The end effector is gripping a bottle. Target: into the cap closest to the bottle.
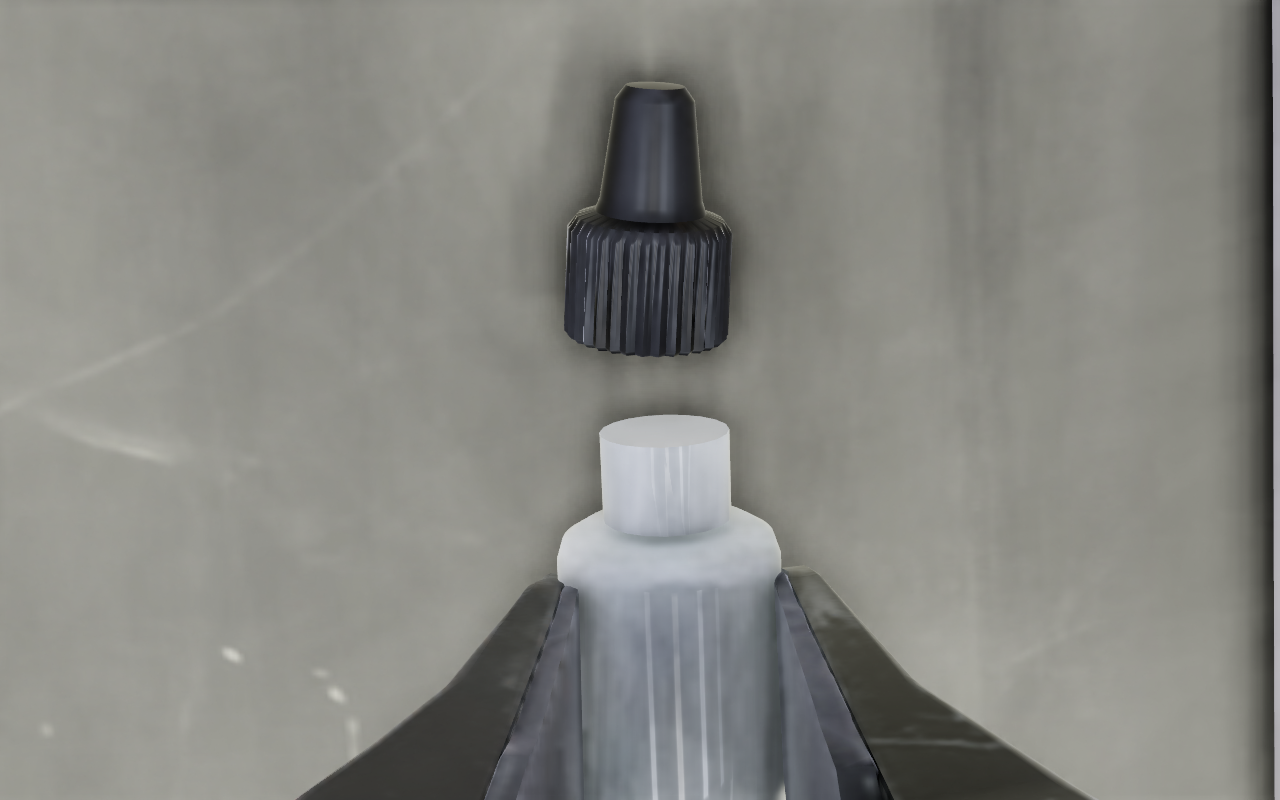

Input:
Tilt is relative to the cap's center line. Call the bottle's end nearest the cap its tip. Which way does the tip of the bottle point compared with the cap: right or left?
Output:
Left
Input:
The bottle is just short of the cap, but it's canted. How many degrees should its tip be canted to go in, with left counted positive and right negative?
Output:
-4.6°
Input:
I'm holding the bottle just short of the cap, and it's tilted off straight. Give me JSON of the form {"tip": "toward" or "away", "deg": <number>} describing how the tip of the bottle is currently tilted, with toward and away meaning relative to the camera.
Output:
{"tip": "away", "deg": 5.4}
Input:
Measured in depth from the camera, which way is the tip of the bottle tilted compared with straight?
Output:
Away from the camera
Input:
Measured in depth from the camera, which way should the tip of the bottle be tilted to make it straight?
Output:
Toward the camera
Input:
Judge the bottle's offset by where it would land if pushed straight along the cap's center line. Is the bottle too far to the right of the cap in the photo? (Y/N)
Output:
Y
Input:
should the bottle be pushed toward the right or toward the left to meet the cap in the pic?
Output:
toward the left
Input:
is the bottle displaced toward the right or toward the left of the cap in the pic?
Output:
toward the right
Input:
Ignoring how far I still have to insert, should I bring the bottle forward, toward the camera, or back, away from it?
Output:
I should bring it back.
